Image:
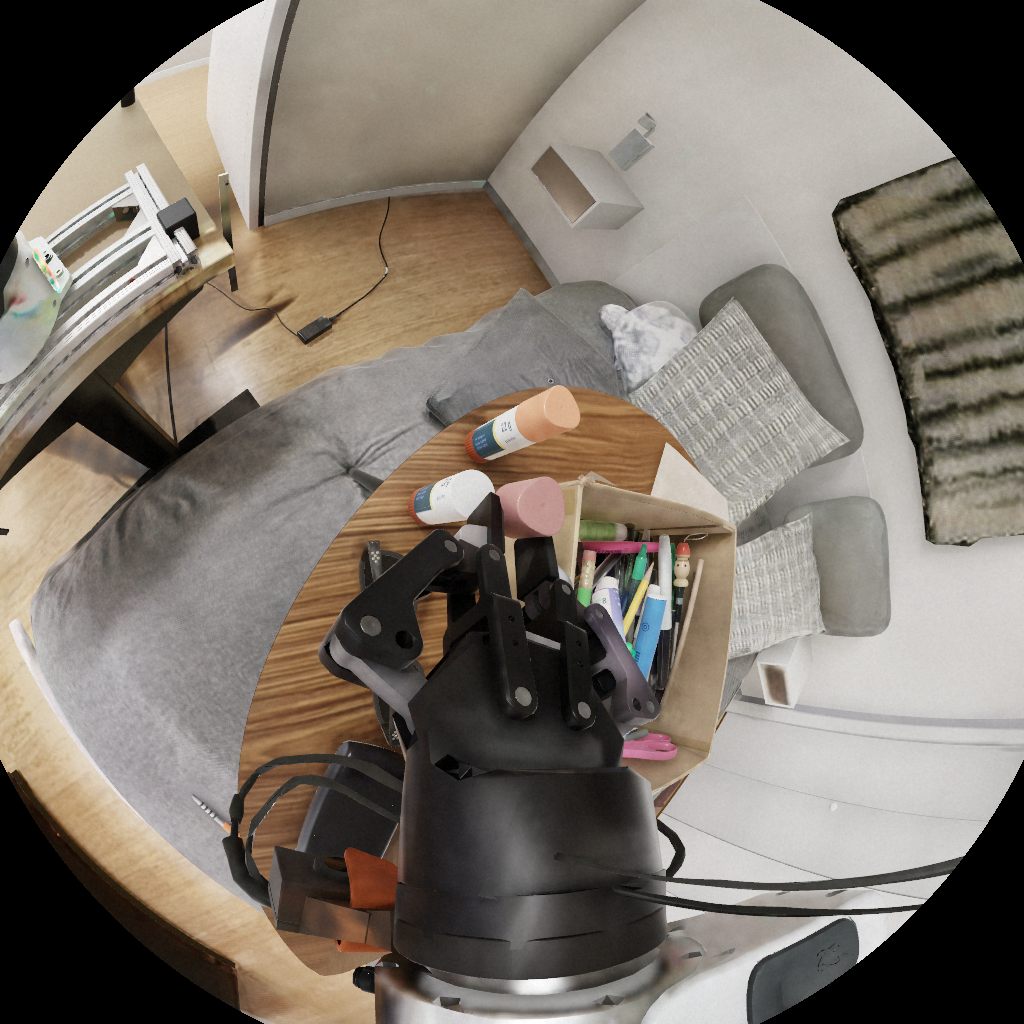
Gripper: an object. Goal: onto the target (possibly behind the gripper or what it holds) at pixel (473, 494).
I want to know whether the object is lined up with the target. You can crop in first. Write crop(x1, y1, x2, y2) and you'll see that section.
crop(400, 460, 550, 610)
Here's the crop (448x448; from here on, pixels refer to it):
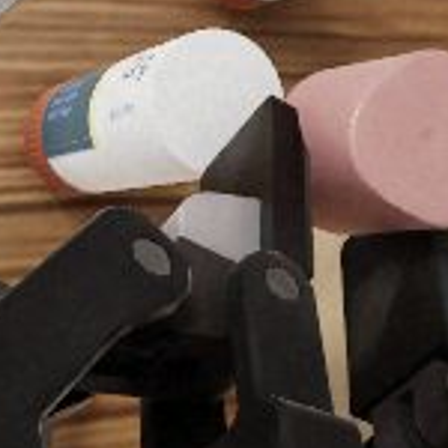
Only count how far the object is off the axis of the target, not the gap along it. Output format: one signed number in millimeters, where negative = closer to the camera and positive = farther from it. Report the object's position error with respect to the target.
8.1
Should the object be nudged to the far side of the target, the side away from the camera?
No
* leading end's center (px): (343, 151)
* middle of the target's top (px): (219, 102)
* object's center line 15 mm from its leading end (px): (394, 143)
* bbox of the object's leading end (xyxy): [270, 69, 411, 235]
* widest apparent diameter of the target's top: 149 px
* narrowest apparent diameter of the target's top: 132 px
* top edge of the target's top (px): (205, 28)
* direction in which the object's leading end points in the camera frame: [-0.52, 0.08, 0.85]
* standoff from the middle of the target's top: 2.50 cm
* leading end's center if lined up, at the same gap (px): (287, 84)
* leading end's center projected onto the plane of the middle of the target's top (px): (271, 161)
